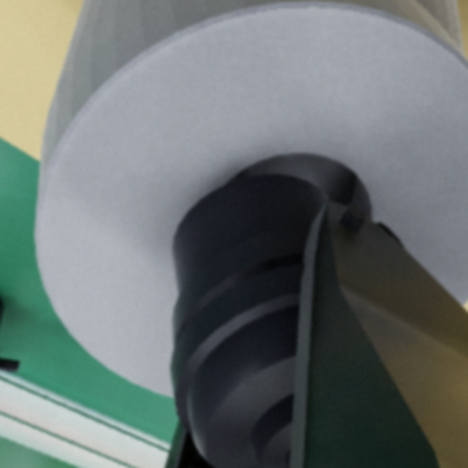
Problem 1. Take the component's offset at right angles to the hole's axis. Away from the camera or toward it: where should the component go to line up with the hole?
Away from it
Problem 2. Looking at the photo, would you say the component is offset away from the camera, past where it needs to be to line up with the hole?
No
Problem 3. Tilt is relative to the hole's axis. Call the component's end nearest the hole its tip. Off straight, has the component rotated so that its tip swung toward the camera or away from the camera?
Toward the camera
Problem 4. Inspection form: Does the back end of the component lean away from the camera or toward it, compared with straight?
The back end leans 7° away from the camera.
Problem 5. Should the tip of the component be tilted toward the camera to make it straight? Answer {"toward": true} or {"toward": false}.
{"toward": false}
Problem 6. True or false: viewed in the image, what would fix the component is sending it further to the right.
True
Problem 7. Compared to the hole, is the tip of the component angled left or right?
Left.
